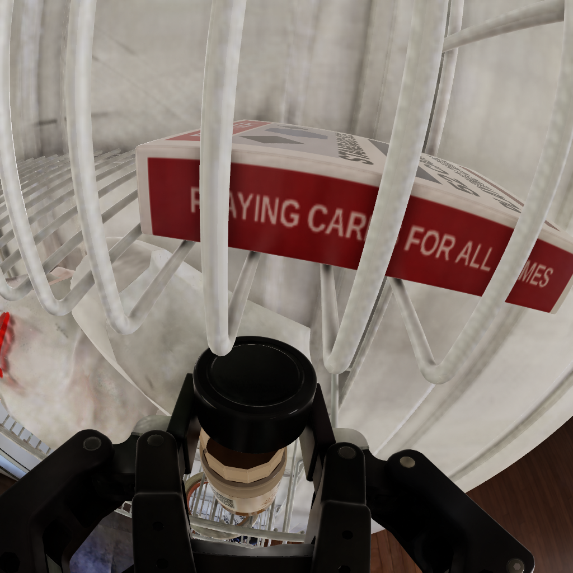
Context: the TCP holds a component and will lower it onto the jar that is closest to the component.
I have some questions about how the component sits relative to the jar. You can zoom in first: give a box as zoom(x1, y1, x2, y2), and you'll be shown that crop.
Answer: zoom(130, 310, 330, 510)
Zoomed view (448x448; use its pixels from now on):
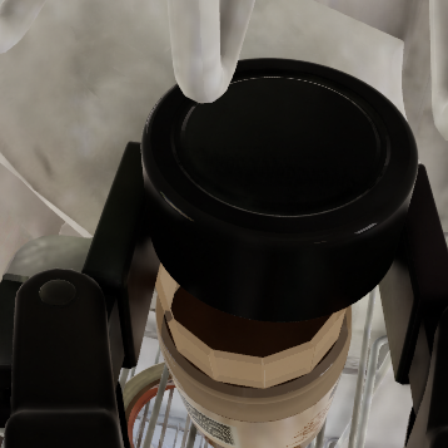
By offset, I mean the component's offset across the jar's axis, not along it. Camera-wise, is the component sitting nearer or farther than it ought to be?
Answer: farther
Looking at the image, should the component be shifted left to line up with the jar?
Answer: Yes
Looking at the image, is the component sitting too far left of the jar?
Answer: No
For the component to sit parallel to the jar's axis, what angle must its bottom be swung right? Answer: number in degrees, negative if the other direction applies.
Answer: 1.1
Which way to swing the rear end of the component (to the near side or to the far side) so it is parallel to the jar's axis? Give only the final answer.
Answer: near side
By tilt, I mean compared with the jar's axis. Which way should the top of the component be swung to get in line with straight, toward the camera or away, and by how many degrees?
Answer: Toward the camera, 10.2°
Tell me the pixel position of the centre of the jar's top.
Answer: (252, 273)
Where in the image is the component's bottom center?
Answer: (274, 219)
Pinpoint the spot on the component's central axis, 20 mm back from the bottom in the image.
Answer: (281, 135)
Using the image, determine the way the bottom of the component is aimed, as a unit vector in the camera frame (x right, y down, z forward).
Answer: [-0.12, 0.90, 0.41]
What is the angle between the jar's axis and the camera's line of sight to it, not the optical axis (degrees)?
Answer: 26.1 degrees
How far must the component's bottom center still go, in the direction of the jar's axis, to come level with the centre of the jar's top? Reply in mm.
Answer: 15.9 mm
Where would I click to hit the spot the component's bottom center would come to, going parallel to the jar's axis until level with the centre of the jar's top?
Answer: (272, 259)
